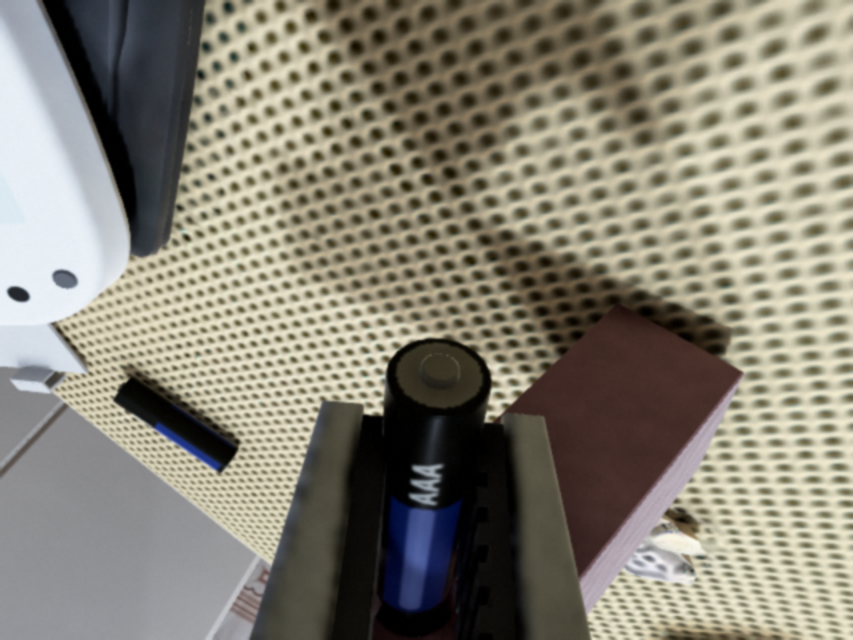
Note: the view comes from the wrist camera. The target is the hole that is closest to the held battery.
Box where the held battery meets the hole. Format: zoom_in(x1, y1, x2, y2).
zoom_in(220, 320, 540, 640)
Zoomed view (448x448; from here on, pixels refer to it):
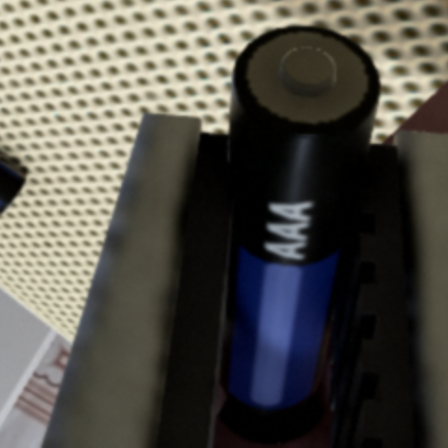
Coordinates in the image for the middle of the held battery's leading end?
(268, 367)
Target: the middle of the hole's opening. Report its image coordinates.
(271, 381)
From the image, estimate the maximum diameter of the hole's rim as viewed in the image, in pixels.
124
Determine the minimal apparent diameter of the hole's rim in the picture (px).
120
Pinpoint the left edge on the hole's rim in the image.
(208, 382)
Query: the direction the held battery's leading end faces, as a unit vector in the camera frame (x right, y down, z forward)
[-0.08, 0.72, 0.69]
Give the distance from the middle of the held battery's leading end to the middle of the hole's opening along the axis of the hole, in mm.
3
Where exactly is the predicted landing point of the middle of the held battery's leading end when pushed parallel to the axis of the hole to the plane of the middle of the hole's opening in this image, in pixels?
(268, 380)
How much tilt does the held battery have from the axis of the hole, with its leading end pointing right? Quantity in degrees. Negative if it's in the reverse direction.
-4
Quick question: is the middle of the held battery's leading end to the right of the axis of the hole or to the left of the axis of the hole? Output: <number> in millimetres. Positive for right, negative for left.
0
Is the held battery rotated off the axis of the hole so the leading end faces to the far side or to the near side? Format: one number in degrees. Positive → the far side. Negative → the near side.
-1
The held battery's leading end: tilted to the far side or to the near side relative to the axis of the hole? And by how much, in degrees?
1° to the near side
